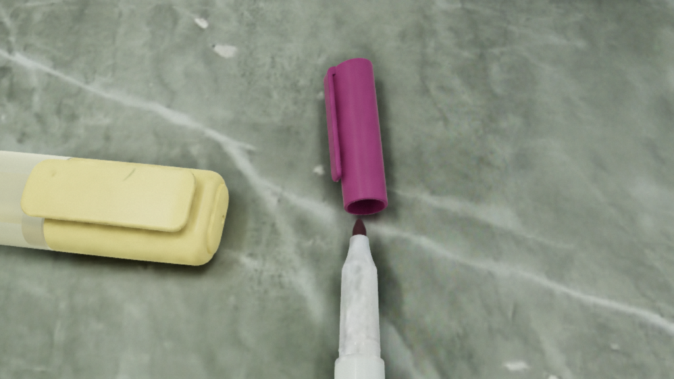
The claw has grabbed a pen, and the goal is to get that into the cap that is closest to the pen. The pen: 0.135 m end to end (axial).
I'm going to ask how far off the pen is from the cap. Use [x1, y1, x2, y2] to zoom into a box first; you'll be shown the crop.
[270, 90, 490, 310]
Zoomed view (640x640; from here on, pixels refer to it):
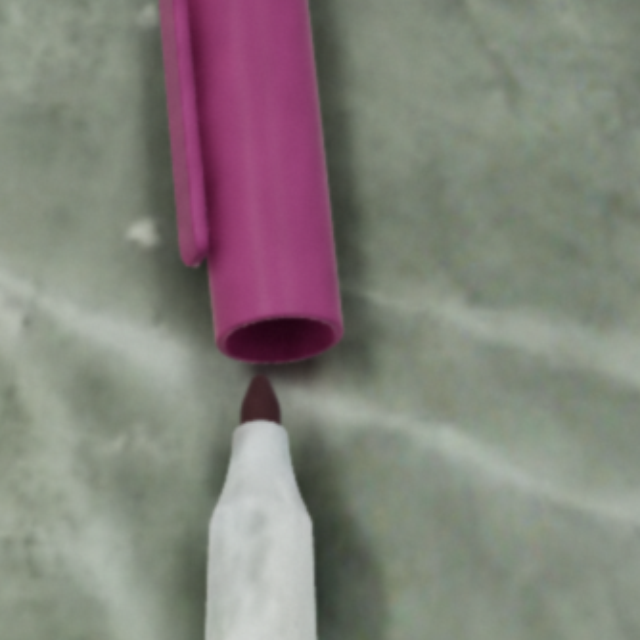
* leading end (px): [260, 376]
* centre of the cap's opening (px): [279, 340]
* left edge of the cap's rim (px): [224, 345]
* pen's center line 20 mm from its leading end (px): [260, 597]
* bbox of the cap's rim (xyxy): [224, 317, 334, 361]
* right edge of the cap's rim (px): [335, 334]
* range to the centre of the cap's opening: 14.7 cm
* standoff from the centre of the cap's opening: 4.5 mm
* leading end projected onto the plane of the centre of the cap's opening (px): [255, 326]
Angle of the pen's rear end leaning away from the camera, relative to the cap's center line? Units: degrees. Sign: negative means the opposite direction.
-14
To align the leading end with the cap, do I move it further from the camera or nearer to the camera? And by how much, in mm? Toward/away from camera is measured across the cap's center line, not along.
further, 3.5 mm
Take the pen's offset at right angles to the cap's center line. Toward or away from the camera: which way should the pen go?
Away from the camera
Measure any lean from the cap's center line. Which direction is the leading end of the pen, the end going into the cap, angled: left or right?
right
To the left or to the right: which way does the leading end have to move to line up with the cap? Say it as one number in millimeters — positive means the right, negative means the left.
1.9
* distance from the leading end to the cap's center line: 4.0 mm
